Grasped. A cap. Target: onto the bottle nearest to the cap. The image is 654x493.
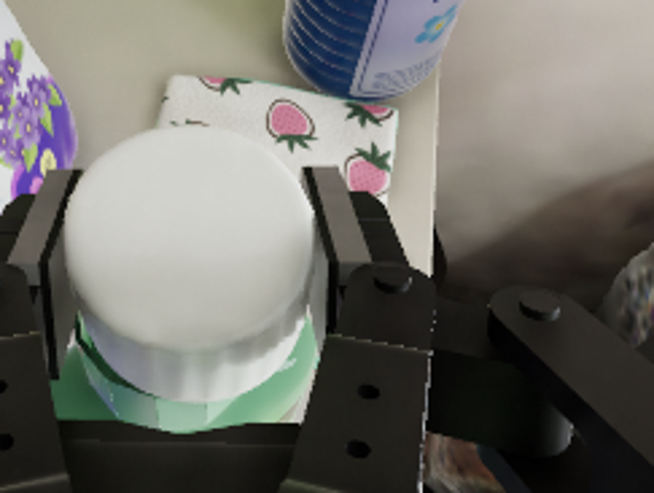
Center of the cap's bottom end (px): [192, 293]
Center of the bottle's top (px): [162, 300]
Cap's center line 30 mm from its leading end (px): [188, 235]
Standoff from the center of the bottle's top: 3 mm
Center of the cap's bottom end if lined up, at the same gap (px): [161, 294]
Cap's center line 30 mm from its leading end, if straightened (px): [192, 227]
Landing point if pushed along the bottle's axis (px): [192, 299]
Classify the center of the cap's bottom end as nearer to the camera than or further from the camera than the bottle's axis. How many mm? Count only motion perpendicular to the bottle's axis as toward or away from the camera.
0 mm
